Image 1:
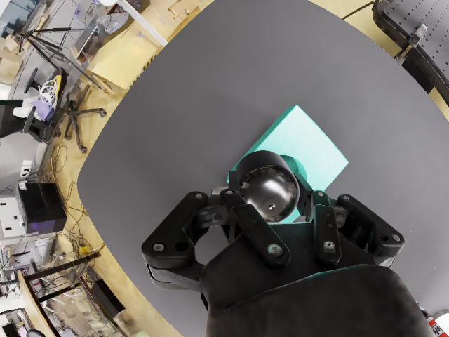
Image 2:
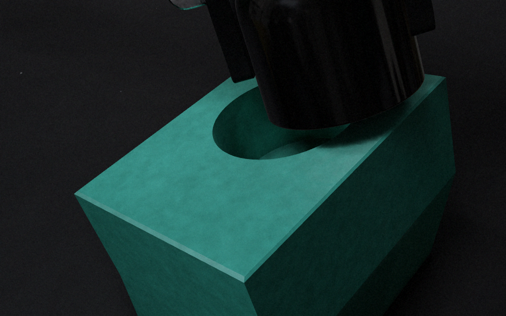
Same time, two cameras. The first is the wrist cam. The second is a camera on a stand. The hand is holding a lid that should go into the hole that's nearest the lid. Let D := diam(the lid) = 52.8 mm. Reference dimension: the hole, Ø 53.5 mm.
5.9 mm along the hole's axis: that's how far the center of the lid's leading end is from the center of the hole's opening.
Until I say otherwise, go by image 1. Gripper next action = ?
Tilt the lid's back end 3 degrees left and 10 degrees up in the image, pivoting on its leading end. Move the lid 21.6 mm right and 6.3 mm down in the image. Then guide it straight in.

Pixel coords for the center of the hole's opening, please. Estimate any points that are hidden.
(282, 181)

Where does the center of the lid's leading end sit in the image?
(261, 176)

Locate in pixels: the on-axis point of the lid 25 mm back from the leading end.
(265, 189)

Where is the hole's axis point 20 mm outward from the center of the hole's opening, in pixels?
(286, 187)

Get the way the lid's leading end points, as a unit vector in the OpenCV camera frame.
[0.03, -0.38, 0.93]

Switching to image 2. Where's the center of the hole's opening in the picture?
(284, 113)

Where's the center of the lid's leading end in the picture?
(343, 94)

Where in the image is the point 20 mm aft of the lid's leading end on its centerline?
(328, 37)

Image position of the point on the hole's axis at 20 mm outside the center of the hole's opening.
(270, 63)

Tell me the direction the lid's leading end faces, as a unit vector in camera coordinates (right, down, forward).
[0.30, 0.87, 0.39]

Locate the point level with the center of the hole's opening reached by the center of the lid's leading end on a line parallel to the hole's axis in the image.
(347, 108)

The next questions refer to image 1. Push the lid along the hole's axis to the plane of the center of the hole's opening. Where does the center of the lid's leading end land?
(261, 175)

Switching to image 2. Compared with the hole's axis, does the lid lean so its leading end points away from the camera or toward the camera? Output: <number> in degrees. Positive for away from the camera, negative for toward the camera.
-10

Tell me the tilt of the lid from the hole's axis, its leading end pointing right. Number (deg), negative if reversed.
2

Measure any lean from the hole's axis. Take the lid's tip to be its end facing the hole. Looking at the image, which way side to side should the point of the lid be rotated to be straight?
Left
